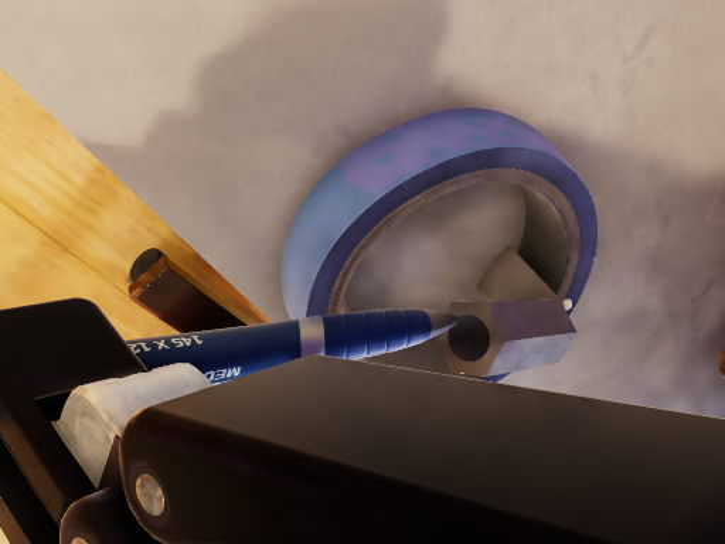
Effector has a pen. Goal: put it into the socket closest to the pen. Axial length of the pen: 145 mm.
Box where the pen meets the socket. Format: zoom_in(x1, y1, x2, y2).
zoom_in(350, 210, 520, 380)
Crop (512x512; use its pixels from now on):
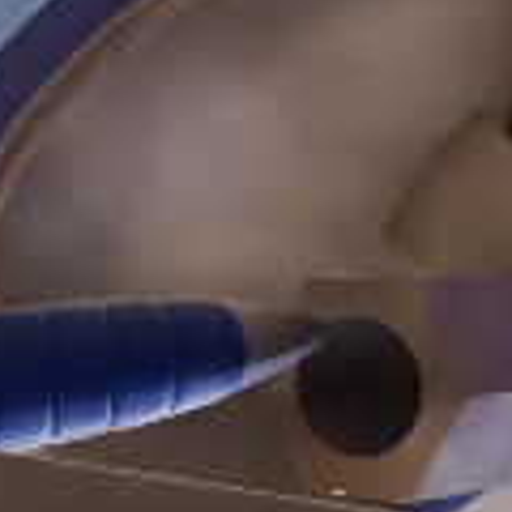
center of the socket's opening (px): (357, 387)
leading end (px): (312, 332)
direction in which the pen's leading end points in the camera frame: [0.72, -0.05, 0.69]
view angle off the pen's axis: 39.3°
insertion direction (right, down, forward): [0.67, 0.01, 0.74]
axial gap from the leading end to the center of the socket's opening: 2.7 mm
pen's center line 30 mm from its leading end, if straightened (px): (91, 349)
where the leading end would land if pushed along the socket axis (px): (330, 330)
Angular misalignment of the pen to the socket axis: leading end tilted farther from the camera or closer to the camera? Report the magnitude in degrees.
closer, 4.3°
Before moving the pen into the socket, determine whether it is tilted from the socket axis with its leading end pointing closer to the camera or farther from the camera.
closer
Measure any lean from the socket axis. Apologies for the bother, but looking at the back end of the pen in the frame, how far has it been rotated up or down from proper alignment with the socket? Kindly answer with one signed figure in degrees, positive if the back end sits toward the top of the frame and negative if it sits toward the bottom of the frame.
-2.7°
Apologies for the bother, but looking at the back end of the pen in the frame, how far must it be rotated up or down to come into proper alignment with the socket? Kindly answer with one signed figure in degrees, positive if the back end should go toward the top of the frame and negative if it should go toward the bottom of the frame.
+2.7°
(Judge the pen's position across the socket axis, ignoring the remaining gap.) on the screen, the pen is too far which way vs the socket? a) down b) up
b
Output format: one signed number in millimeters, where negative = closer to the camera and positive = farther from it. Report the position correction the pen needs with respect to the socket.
-2.2
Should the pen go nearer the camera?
Yes
